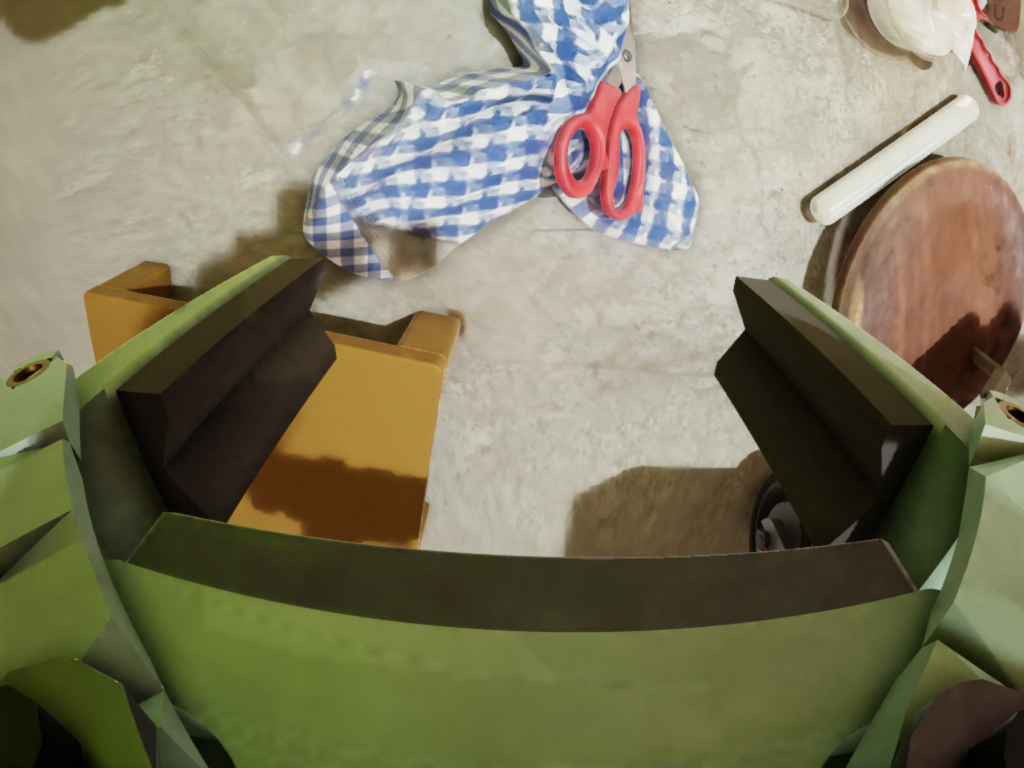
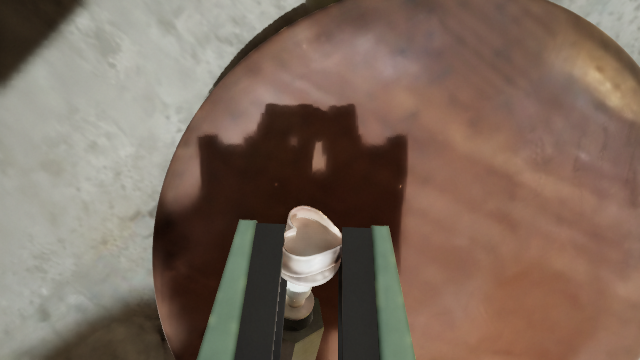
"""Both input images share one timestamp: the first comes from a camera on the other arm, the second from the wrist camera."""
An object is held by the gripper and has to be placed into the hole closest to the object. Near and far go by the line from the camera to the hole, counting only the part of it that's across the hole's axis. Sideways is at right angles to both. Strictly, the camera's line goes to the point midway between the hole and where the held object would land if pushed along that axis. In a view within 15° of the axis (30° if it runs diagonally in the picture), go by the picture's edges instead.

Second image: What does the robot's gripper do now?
Tilt the object's back end 16 deg away from the camera, pivoting on its leading end. Then push it straight in.
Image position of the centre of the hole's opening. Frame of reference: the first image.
[988, 399]
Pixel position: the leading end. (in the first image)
[986, 402]
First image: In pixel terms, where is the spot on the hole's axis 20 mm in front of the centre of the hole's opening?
[979, 412]
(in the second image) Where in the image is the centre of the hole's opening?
[291, 312]
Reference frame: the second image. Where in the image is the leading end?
[294, 301]
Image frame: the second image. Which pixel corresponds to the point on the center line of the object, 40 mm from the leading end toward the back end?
[310, 236]
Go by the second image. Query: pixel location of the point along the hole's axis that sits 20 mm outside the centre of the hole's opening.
[299, 271]
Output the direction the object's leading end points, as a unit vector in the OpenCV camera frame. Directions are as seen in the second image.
[-0.16, 0.67, 0.73]
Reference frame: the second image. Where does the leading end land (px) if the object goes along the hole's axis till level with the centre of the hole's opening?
[291, 312]
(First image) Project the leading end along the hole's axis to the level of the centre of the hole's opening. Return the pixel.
[988, 398]
